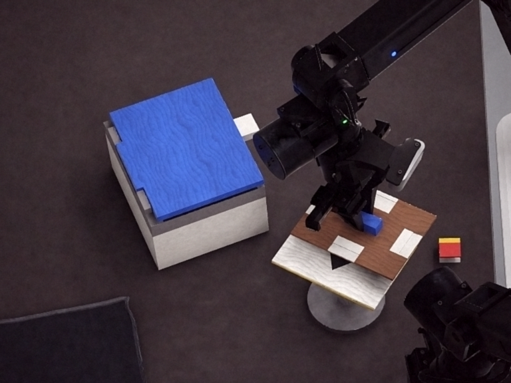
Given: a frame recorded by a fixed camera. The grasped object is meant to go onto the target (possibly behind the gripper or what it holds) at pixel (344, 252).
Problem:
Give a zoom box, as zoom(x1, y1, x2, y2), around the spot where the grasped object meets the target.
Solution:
zoom(180, 80, 480, 380)
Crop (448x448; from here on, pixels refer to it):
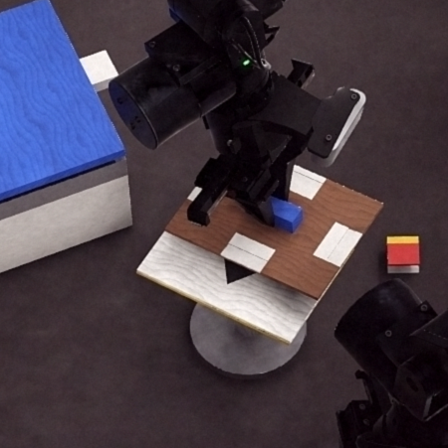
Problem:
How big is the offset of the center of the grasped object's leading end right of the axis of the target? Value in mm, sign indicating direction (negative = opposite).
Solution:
24
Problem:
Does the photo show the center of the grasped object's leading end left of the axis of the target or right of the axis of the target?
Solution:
Right
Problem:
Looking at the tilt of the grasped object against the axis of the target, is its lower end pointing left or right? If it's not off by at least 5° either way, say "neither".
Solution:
neither
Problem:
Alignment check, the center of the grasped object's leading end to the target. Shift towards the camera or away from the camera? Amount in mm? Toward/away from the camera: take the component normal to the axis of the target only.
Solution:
23 mm towards
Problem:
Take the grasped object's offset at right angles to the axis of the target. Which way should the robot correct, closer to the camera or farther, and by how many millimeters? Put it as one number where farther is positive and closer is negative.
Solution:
-23 mm
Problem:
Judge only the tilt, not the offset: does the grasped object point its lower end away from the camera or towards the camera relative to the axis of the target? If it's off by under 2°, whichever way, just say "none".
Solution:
none
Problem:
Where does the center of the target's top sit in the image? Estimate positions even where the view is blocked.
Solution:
(245, 257)
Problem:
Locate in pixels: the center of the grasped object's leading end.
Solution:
(274, 218)
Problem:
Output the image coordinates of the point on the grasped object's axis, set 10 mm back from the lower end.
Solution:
(273, 211)
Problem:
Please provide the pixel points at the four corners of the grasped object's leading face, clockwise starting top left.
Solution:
(232, 140), (383, 206), (317, 301), (164, 231)
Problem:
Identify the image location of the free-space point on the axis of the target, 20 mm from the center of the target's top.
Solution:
(245, 242)
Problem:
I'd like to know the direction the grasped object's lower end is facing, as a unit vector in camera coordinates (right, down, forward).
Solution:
[0.09, 0.61, 0.79]
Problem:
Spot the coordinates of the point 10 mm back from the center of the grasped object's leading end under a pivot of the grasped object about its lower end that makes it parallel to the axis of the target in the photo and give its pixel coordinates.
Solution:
(274, 211)
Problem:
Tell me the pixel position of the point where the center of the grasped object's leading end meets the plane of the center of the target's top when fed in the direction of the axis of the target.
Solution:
(274, 232)
